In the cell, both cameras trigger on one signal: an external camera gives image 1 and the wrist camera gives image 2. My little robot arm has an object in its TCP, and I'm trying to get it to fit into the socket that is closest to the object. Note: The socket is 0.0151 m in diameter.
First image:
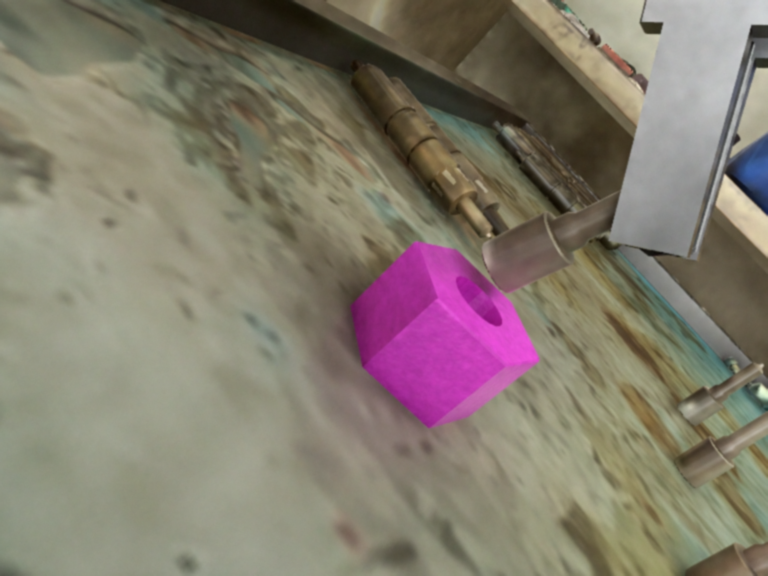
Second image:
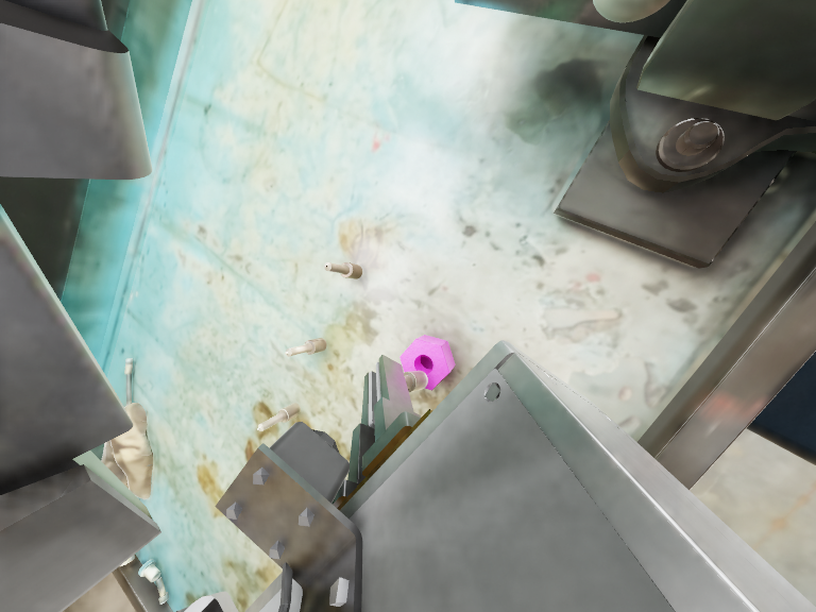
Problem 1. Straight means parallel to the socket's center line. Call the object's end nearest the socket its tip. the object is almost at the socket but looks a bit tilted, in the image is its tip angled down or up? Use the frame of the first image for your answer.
its tip is angled up.

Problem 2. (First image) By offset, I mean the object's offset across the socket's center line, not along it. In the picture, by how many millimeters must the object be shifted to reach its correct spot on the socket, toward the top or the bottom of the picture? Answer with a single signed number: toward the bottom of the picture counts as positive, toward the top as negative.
+3.1 mm

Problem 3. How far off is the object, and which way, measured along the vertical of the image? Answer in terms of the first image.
3.1 mm toward the top

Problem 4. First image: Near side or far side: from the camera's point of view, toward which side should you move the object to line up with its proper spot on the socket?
Near side

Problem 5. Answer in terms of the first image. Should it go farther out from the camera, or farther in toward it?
Farther in toward the camera, 9.8 mm.

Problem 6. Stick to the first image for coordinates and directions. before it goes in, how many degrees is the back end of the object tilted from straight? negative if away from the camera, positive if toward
+5.0°
